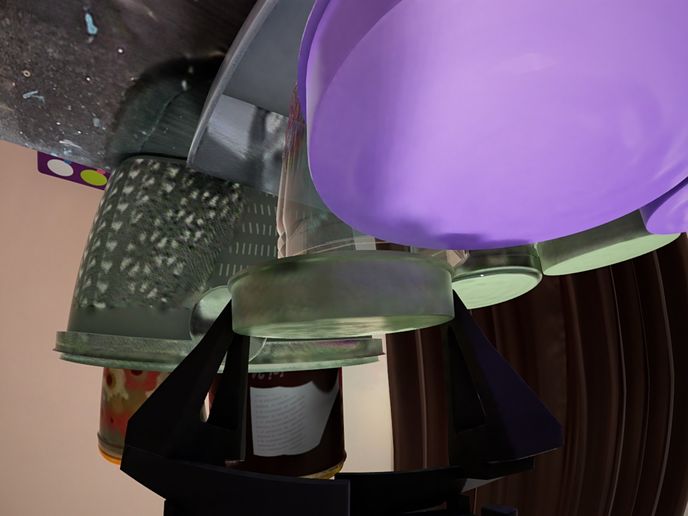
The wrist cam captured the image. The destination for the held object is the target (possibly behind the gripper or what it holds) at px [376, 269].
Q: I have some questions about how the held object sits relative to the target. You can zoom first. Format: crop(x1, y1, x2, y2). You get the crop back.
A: crop(70, 0, 490, 420)
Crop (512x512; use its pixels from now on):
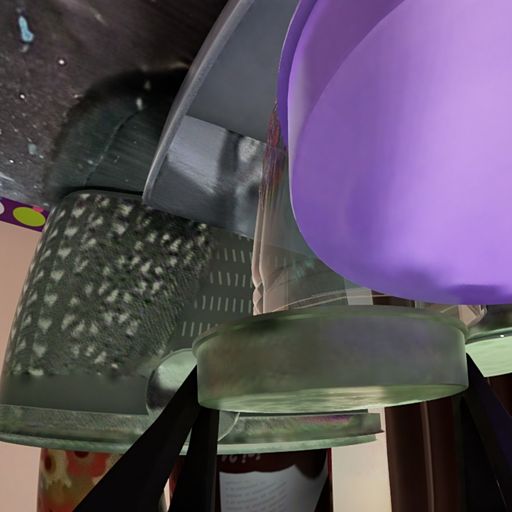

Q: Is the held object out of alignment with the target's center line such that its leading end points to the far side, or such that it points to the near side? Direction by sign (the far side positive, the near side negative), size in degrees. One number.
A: 1.7

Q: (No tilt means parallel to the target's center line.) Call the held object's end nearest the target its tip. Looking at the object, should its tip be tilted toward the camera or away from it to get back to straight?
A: toward

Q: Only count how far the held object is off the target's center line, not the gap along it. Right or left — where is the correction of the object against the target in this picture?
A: Right

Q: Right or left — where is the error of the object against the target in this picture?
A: Left

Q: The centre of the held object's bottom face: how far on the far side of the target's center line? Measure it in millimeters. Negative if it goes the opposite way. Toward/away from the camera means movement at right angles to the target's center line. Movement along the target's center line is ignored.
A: -8

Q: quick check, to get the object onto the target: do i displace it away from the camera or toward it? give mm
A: away from the camera, 8 mm

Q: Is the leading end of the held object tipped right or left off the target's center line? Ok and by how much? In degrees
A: left, 1.5°

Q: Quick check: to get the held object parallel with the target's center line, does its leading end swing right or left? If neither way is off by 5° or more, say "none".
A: none
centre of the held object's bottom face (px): [330, 351]
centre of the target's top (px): [373, 329]
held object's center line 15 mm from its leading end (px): [333, 392]
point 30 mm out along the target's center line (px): [377, 407]
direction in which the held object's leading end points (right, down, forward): [-0.06, -0.95, 0.31]
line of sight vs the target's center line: 76.2°

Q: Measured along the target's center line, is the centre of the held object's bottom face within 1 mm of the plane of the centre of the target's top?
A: no
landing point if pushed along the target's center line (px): [329, 326]
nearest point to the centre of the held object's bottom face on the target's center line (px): [374, 352]
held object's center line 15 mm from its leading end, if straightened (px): [332, 392]
